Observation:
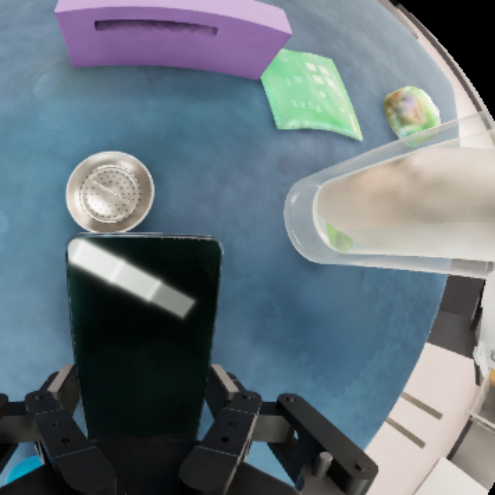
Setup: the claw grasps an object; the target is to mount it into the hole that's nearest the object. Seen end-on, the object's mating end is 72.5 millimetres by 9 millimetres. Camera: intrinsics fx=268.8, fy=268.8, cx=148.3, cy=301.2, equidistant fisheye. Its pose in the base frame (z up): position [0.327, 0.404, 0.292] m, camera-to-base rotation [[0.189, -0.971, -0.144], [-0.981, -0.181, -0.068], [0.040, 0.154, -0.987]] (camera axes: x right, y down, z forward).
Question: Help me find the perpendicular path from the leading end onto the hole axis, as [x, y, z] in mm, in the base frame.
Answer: [0.7, -3.8, 0.1]
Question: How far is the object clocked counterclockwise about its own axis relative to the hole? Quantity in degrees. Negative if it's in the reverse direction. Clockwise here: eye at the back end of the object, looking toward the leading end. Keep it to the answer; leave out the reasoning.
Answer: 1
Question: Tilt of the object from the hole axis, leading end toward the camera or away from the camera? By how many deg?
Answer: toward, 10°
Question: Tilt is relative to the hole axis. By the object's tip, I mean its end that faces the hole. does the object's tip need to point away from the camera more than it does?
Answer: yes
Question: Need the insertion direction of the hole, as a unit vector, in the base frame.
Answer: [0.99, 0.17, 0.00]
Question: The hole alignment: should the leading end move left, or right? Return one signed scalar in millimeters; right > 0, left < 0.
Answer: 3.8
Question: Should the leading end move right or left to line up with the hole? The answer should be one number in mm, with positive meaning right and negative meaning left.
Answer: 3.8
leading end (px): [144, 232]
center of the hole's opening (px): [156, 25]
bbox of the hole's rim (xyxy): [93, 20, 218, 37]
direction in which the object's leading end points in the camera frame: [0.02, -0.95, -0.33]
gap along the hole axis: 133.4 mm
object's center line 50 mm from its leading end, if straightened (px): [142, 340]
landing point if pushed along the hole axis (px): [149, 25]
